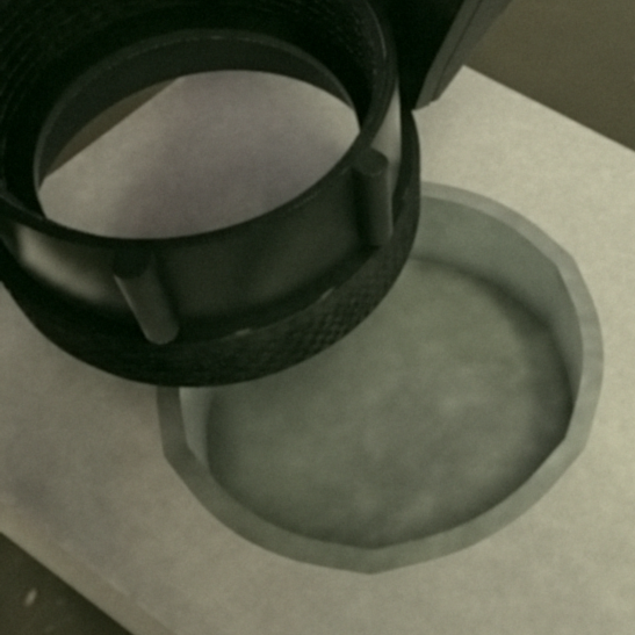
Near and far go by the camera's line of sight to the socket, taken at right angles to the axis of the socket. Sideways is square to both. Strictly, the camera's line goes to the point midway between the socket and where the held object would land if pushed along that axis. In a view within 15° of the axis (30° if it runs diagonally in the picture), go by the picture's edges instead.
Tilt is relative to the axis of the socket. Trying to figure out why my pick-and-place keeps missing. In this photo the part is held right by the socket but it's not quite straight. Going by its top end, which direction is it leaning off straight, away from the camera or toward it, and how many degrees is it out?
Toward the camera, 6°
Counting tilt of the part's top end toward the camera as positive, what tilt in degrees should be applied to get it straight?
-6°
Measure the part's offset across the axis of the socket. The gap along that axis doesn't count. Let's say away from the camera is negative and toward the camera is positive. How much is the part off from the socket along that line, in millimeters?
-21 mm
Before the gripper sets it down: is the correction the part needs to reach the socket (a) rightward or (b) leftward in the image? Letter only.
a
